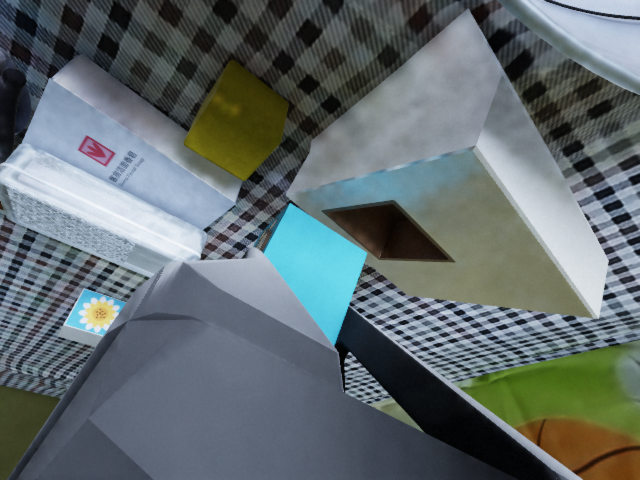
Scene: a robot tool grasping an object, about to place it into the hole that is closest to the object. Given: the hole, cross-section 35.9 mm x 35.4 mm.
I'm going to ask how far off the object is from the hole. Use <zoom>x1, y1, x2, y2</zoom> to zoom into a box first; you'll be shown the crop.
<zoom>200, 10, 580, 390</zoom>
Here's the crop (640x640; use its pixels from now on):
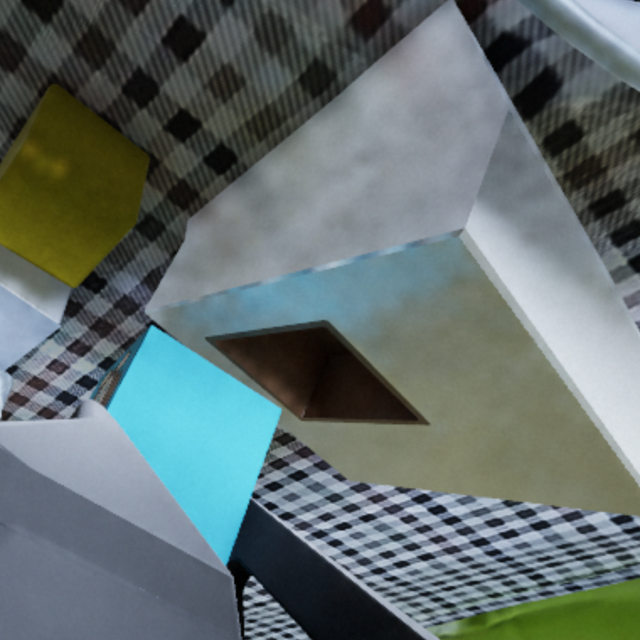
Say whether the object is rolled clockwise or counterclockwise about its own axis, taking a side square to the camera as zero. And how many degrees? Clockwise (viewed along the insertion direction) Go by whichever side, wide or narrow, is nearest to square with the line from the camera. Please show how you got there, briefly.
Across its leading end, its midline runs from (122, 352) to (245, 428)
Square to the camera, that would run from (119, 359) to (251, 422)
So it's rolled about 14° clockwise
Final answer: 14° clockwise
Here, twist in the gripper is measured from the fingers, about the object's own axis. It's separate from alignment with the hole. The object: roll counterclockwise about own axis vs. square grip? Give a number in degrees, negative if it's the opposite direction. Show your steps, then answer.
Across its leading end, its midline runs from (122, 352) to (245, 428)
Square in the fingers, that would run from (125, 349) to (240, 429)
So it's rolled about 6° counterclockwise
Final answer: 6
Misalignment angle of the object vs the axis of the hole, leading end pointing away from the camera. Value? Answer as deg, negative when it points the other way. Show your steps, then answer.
Leading end at (185, 391)
10 mm back along its center line: (167, 429)
If it were straight, that would be at (165, 430)
The difference has a component of 1.9 px toward the camera
At about 1.28 px/mm, that's 1.9 / 1.28 = 1.5 mm
Its rear end leans asin(1.5 / 10) = 9° that way, so its leading end points away from the camera
Final answer: 9
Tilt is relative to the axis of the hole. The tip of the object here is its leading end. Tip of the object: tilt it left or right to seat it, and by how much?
Right by 2°
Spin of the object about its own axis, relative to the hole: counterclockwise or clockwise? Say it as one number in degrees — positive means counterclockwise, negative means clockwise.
17
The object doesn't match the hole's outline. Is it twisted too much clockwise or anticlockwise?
anticlockwise
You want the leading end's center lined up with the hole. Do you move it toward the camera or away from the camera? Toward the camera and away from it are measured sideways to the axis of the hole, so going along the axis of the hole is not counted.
away
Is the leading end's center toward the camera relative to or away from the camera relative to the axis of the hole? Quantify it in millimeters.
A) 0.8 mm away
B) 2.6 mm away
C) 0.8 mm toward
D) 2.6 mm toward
D
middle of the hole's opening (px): (312, 379)
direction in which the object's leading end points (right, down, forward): [0.37, -0.80, 0.48]
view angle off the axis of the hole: 65°
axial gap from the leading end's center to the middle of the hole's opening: 16.7 mm
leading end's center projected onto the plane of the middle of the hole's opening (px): (217, 330)
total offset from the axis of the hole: 24.7 mm
